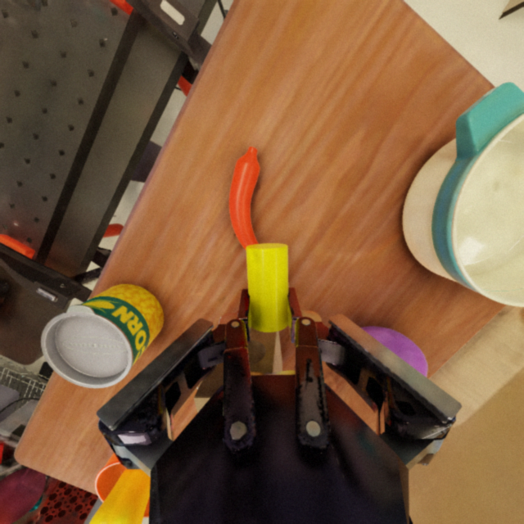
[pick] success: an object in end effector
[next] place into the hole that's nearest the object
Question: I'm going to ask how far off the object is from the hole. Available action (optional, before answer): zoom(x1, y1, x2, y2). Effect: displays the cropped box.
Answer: zoom(180, 250, 350, 420)
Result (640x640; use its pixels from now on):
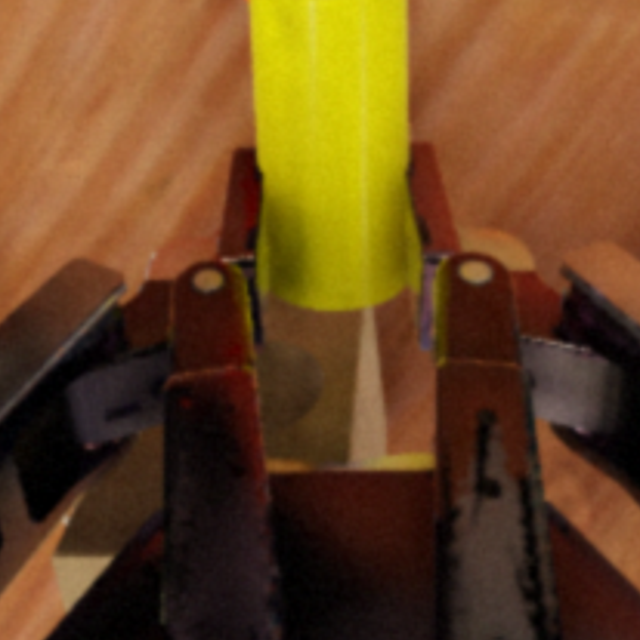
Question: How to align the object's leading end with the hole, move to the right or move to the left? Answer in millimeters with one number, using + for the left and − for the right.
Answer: 21.0
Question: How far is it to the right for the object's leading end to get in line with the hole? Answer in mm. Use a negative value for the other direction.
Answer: -21.0
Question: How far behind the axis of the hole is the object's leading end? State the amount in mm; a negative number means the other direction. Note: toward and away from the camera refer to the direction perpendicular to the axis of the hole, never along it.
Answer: 1.2
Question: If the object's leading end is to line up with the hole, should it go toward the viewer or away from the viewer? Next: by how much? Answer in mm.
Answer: toward, 1.2 mm
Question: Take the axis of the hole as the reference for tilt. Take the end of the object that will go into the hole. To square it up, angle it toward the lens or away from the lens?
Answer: Away from the lens
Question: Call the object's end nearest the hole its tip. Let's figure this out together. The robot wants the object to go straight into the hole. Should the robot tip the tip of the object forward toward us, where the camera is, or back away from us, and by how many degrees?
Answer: Back away from us, 3 degrees.
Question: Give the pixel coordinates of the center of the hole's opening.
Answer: (249, 386)
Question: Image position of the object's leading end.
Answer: (337, 274)
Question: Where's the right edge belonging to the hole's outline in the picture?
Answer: (323, 373)
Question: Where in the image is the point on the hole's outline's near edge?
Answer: (252, 439)
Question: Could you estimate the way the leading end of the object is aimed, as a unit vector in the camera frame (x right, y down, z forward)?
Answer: [0.04, 0.98, 0.20]
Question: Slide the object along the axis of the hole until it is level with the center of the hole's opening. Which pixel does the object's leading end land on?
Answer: (348, 365)
